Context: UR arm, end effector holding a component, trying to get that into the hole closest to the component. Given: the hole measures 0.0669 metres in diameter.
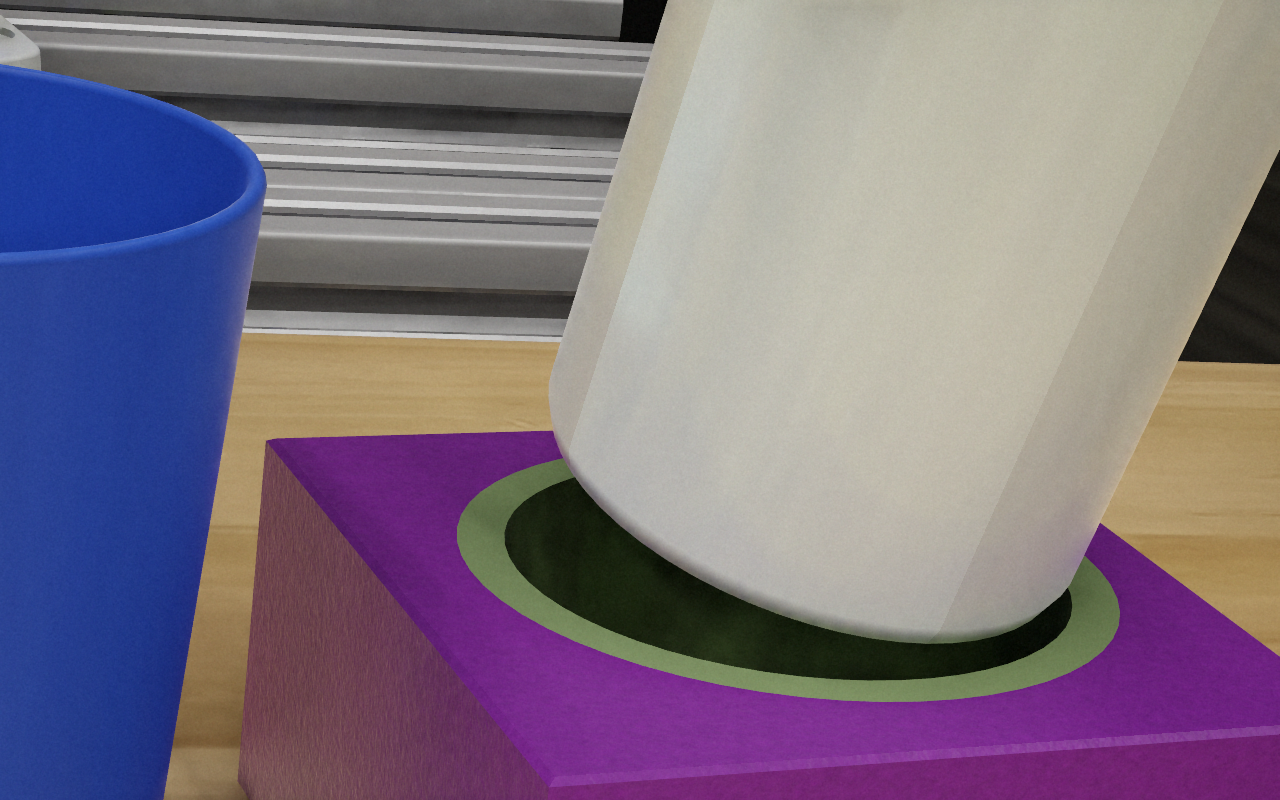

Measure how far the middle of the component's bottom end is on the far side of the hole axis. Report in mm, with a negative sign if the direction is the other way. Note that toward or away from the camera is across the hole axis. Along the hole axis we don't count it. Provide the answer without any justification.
1
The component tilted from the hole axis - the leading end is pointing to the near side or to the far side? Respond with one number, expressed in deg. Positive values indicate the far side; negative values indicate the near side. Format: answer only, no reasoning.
8.8
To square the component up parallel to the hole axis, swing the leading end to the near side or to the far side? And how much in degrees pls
8.8 deg to the near side
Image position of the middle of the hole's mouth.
(788, 563)
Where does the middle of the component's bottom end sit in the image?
(804, 490)
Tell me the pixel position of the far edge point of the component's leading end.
(828, 374)
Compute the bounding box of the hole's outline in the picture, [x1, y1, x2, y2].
[504, 462, 1071, 680]
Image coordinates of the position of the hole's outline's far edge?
(801, 469)
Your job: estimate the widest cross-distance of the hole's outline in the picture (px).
571
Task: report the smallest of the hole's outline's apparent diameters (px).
204
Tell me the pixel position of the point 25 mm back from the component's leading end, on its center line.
(876, 309)
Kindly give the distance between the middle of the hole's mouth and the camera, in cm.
40.4 cm
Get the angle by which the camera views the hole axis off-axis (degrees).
69.0
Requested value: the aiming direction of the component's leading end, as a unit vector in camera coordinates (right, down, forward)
[-0.30, 0.84, 0.46]
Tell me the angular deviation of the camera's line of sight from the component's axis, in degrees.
62.2
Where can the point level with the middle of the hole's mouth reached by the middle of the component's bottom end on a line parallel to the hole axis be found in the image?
(794, 562)
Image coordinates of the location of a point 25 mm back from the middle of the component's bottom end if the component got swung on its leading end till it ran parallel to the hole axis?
(832, 287)
